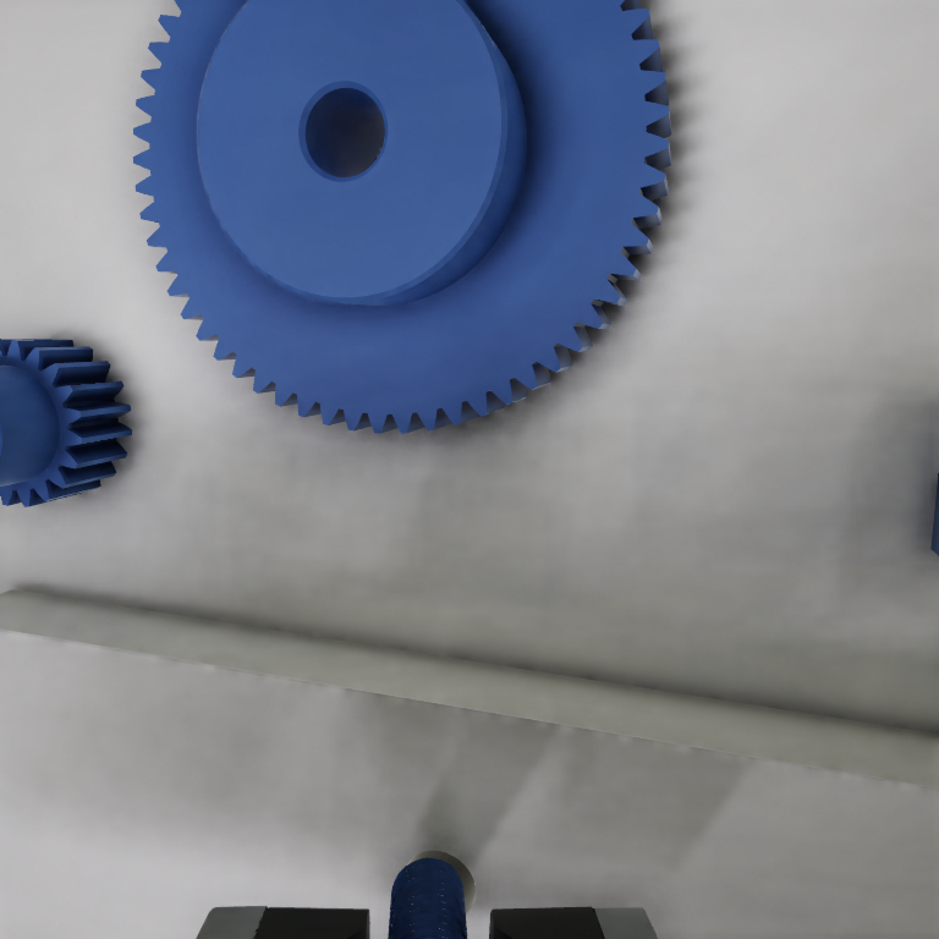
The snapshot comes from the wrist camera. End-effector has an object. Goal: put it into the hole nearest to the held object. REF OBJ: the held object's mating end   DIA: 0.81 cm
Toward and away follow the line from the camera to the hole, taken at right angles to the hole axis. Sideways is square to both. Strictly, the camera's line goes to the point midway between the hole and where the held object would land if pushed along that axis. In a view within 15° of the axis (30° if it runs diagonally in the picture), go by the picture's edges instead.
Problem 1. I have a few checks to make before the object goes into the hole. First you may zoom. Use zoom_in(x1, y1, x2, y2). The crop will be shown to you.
zoom_in(340, 739, 540, 939)
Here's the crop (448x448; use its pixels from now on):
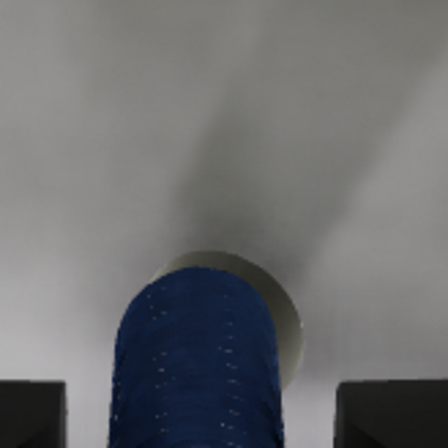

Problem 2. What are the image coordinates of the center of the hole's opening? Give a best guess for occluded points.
(221, 330)

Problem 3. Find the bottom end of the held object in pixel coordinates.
(195, 339)

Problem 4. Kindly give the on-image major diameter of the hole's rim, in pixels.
169 px

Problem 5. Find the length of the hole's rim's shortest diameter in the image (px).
140 px

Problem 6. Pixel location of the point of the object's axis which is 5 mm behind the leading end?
(196, 393)

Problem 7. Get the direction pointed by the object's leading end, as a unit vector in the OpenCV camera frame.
[-0.05, -0.03, 1.00]

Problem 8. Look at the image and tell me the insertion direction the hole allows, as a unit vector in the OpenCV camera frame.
[0.25, -0.15, 0.96]

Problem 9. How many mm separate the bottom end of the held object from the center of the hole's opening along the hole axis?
4.6 mm

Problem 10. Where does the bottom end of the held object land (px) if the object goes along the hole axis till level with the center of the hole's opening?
(221, 286)

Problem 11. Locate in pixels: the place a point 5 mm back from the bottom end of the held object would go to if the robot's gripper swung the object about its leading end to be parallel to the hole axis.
(165, 403)

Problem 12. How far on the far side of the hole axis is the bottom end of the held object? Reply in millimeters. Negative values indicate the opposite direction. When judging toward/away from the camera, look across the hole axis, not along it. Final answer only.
-2.4

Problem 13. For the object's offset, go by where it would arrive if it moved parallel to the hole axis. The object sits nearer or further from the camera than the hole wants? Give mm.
Nearer, 2.4 mm.

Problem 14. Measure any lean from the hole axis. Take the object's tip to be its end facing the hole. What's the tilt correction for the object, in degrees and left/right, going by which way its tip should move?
13° right

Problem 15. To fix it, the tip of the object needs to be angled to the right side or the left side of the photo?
It needs to be angled to the right side.

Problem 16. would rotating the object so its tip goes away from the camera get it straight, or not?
no
